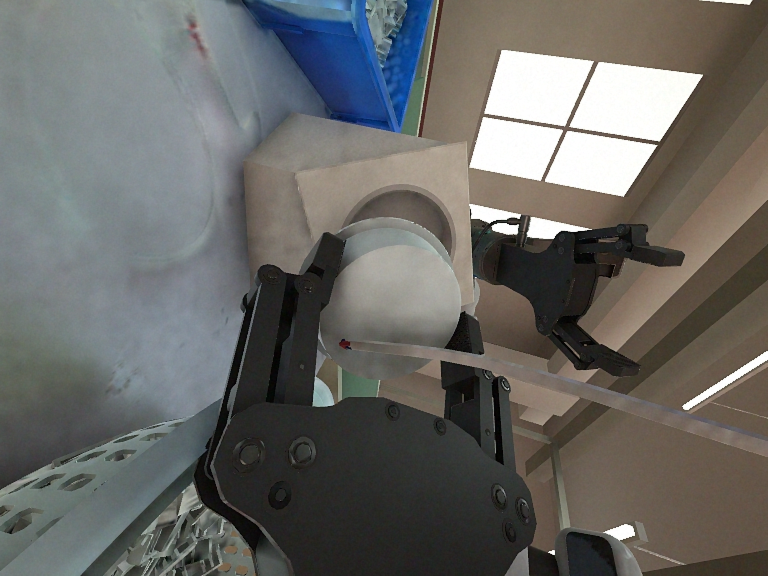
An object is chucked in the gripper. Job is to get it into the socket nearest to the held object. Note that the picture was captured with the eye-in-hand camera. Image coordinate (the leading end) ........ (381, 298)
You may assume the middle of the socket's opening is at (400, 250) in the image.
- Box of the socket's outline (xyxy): [342, 189, 451, 303]
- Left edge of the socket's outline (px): (342, 254)
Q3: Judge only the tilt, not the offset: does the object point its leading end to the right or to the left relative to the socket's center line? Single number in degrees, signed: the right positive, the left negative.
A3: 1
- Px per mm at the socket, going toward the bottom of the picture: 1.5
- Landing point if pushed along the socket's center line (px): (355, 264)
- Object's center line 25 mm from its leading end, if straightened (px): (399, 323)
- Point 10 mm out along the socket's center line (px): (405, 254)
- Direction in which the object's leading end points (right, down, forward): [-0.28, -0.35, 0.89]
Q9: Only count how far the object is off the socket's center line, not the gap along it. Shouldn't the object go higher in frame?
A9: Yes
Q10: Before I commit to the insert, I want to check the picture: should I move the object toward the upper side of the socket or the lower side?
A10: Move it toward the upper side in the picture.
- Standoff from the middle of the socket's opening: 5.81 cm
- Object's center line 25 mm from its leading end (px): (399, 323)
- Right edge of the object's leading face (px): (453, 290)
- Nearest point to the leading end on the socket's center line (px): (441, 278)
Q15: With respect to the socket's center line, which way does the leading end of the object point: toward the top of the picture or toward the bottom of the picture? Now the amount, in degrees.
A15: 1° up
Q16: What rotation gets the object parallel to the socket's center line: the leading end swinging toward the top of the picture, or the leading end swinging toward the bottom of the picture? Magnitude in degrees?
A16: 1° down
